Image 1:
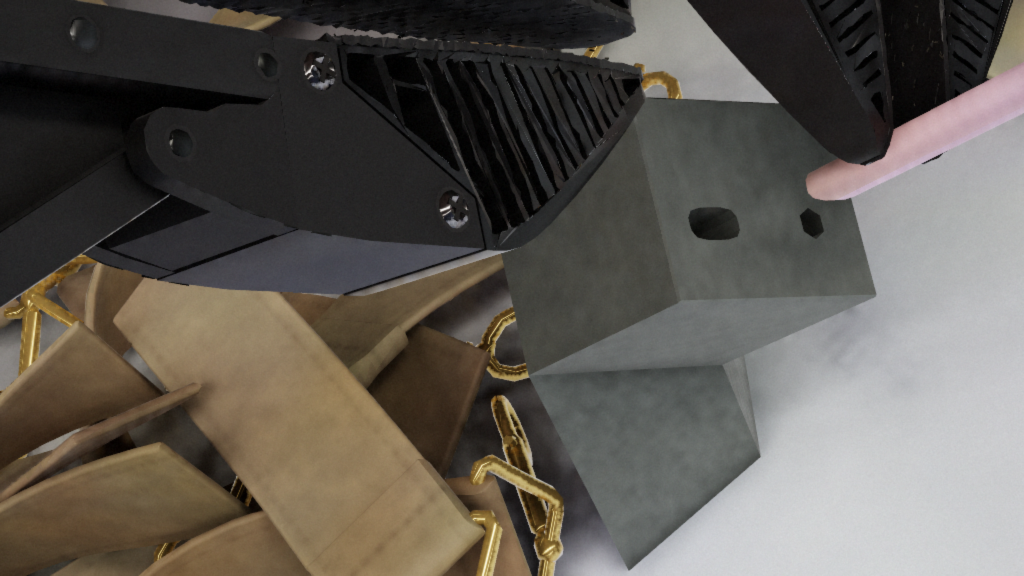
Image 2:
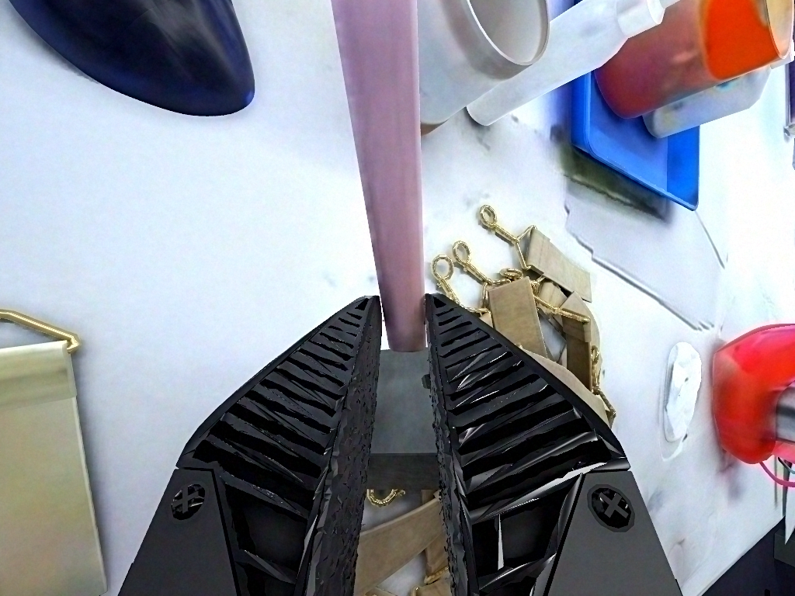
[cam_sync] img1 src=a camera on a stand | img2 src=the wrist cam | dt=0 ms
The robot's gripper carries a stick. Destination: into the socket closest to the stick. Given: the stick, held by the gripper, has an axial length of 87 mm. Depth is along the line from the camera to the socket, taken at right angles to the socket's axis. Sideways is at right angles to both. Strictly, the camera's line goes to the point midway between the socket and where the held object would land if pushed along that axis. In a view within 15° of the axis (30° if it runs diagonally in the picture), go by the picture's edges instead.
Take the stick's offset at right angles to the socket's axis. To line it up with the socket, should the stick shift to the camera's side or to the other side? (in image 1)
the camera's side

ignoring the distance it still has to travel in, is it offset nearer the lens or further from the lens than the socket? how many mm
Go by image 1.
further from the lens, 7.5 mm

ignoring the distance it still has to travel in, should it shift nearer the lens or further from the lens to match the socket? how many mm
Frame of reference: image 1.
nearer the lens, 7.5 mm

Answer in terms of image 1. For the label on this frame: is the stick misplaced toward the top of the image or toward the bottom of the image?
Bottom

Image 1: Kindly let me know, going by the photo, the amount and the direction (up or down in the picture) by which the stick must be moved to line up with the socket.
Up, 3.5 mm

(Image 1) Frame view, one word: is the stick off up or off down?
down

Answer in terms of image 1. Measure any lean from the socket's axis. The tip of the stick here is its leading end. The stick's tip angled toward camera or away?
away

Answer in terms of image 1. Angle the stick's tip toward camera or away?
toward
